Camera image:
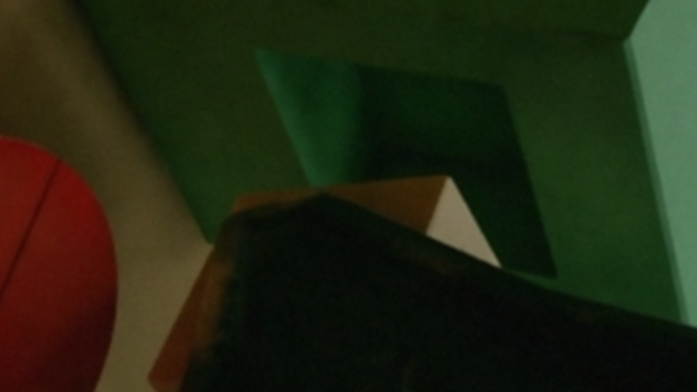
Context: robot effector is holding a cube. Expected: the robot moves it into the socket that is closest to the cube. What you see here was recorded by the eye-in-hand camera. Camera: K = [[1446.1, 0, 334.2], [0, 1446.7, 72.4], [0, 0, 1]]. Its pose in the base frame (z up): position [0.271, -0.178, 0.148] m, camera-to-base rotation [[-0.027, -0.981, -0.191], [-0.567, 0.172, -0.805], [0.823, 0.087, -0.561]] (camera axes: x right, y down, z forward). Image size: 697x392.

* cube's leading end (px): [390, 263]
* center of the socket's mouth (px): [406, 165]
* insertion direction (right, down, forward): [0.46, -0.67, 0.58]
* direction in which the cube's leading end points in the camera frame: [0.32, -0.67, 0.67]
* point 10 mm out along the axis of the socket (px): [372, 220]
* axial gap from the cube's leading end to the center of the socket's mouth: 12.5 mm
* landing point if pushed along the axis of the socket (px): [431, 192]
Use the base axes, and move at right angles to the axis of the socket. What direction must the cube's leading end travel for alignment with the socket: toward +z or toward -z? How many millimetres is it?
2.2 mm -z
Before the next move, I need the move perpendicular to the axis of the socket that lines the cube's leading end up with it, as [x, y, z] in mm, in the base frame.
[4.1, 2.6, -2.2]
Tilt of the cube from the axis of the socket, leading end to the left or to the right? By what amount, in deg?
7° left
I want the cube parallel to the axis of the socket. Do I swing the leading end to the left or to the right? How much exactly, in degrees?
7° right
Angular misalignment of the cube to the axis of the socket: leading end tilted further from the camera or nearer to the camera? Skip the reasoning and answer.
further
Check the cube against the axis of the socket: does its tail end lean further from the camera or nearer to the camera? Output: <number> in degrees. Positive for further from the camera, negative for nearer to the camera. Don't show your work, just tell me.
-6
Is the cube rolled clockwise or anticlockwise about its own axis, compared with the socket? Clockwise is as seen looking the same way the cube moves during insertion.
anticlockwise
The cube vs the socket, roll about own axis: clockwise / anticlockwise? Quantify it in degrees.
10° anticlockwise
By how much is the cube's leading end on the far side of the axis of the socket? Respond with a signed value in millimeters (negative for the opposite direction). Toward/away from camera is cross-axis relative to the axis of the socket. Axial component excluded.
2.5
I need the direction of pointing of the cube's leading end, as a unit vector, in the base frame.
[0.52, -0.84, -0.17]
